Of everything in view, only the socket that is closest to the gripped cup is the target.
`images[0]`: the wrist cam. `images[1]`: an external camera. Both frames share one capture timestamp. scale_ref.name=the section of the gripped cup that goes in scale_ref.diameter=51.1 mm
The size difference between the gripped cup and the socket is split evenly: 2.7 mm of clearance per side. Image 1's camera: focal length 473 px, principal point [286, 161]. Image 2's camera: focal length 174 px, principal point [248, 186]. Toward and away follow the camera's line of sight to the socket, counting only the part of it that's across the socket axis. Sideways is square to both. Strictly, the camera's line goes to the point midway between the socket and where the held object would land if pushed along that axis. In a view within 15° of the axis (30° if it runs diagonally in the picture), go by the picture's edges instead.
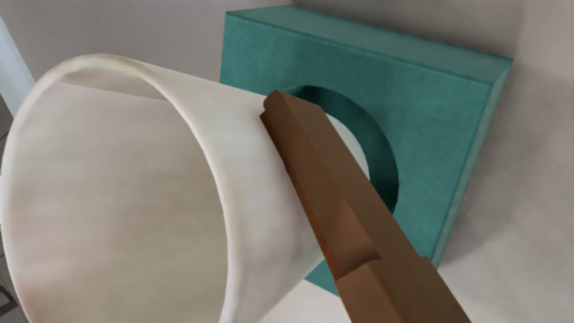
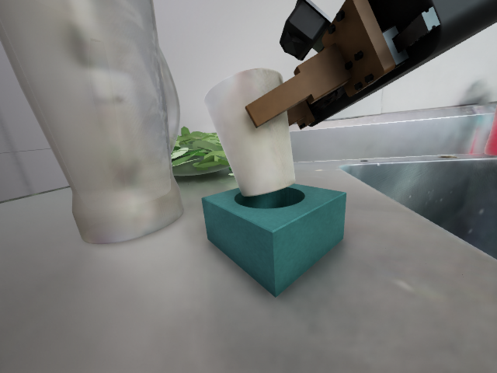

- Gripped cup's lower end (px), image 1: [304, 179]
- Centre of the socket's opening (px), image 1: [312, 172]
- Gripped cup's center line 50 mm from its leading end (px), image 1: [195, 206]
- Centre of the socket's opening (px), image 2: [268, 195]
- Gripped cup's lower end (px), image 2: [268, 188]
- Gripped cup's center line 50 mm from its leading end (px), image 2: [252, 126]
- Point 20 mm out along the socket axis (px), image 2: [267, 171]
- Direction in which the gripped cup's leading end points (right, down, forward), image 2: [0.27, 0.96, 0.10]
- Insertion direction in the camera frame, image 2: [0.08, 0.96, 0.25]
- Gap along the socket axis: 5.9 mm
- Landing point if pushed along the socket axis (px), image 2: [268, 195]
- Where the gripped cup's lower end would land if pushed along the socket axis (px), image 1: [312, 173]
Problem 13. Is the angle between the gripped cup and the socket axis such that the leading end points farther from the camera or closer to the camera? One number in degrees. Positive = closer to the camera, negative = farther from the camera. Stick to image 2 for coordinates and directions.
7
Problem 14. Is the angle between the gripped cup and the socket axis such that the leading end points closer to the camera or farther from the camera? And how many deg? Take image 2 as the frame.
Closer, 7 degrees
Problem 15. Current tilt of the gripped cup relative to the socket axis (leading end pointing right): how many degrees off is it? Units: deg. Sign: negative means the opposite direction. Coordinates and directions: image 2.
12
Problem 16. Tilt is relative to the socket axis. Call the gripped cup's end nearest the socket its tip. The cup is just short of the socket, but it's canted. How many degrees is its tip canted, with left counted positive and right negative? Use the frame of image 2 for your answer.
-12°
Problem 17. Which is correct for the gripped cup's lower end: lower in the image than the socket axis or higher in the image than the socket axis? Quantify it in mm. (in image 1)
0.0 mm
